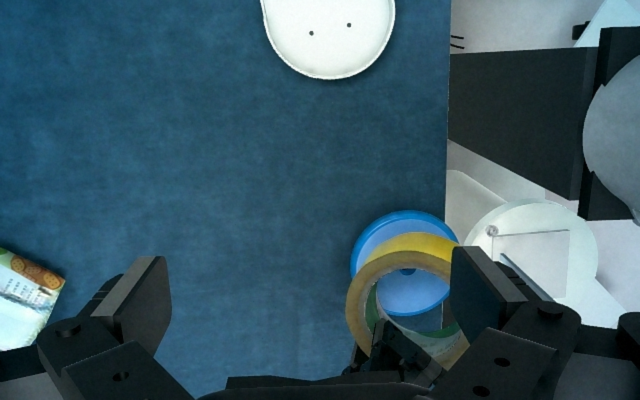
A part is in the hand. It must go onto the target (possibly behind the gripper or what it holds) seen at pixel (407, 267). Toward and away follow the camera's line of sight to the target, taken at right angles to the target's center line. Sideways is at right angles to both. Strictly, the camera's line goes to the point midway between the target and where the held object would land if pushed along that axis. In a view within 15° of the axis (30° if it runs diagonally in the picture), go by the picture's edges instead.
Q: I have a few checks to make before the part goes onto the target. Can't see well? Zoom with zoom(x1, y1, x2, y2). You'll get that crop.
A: zoom(330, 150, 560, 380)
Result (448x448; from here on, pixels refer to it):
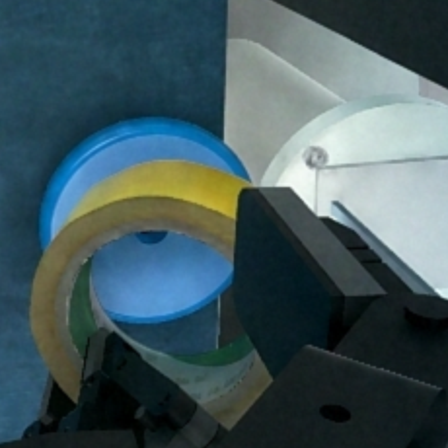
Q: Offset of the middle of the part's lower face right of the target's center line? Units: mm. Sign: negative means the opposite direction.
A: -0.4
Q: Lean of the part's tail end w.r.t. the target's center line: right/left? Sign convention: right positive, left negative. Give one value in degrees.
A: -17.5
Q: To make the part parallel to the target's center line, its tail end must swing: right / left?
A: right
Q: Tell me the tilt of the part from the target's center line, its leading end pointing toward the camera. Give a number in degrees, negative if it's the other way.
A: -13.2
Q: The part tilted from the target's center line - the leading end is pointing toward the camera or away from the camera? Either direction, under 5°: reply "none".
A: away
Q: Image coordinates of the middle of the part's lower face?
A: (176, 276)
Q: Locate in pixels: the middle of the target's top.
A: (151, 228)
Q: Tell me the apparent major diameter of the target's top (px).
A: 211
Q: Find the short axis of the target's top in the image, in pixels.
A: 191
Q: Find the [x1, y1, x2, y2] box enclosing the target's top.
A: [46, 129, 255, 321]
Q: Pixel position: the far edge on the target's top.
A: (196, 310)
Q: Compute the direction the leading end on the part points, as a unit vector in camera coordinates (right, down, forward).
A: [0.33, -0.21, 0.92]
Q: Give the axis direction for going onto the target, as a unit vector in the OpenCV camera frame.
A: [-0.05, -0.27, 0.96]
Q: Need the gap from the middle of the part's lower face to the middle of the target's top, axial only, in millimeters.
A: 50.6
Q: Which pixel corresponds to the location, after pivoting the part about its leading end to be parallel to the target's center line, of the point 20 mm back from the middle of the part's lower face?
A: (188, 297)
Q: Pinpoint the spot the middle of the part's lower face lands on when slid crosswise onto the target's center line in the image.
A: (176, 275)
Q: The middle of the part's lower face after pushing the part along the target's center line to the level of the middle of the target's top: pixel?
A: (150, 228)
